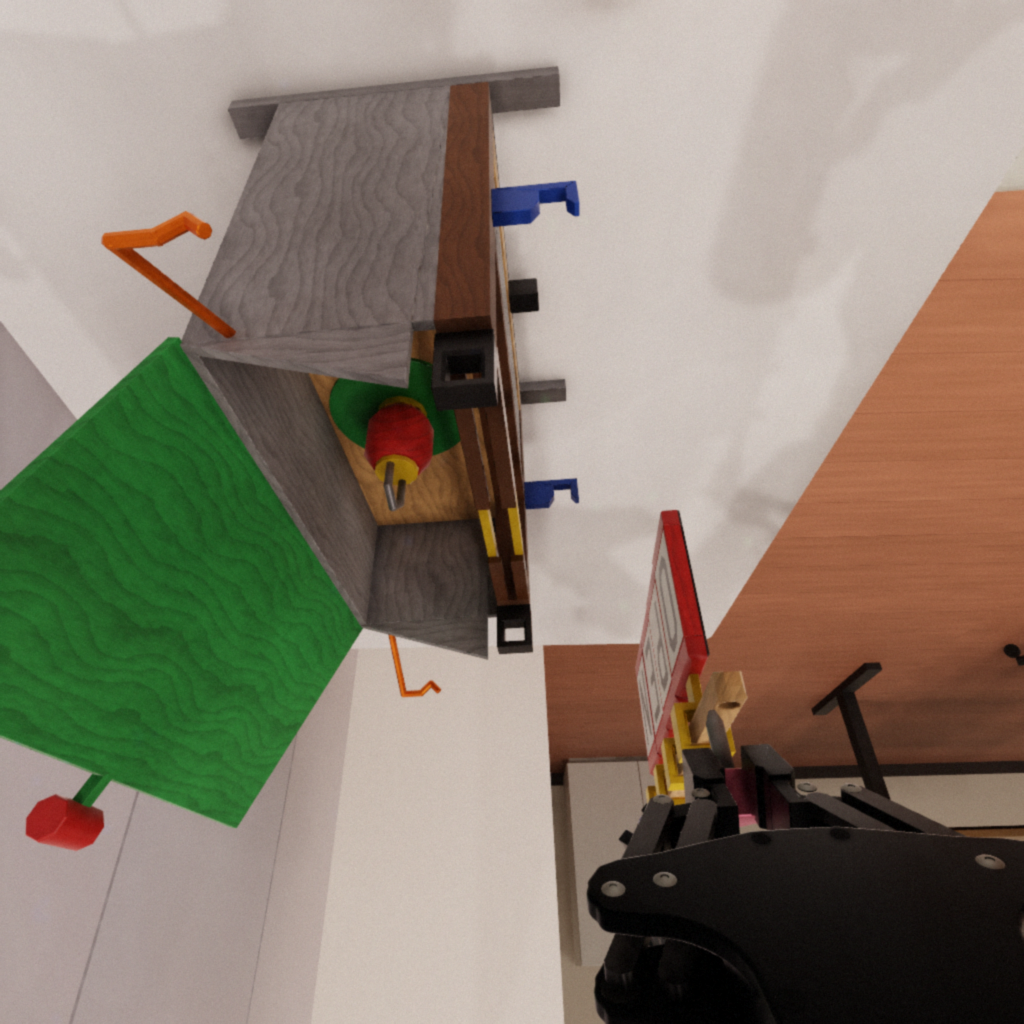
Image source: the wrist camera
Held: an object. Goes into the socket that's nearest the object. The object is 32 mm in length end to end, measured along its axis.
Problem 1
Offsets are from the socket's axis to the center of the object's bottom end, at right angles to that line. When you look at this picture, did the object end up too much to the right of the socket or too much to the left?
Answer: left
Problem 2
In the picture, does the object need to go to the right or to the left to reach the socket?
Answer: It needs to go to the right.
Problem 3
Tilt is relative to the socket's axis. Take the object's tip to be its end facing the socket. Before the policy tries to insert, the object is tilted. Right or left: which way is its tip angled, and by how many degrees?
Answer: Left, 2 degrees
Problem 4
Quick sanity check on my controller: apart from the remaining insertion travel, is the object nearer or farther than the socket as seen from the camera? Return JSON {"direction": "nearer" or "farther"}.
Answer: {"direction": "nearer"}
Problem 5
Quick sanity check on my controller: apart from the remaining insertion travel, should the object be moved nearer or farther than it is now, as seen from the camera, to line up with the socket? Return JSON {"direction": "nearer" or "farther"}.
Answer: {"direction": "farther"}
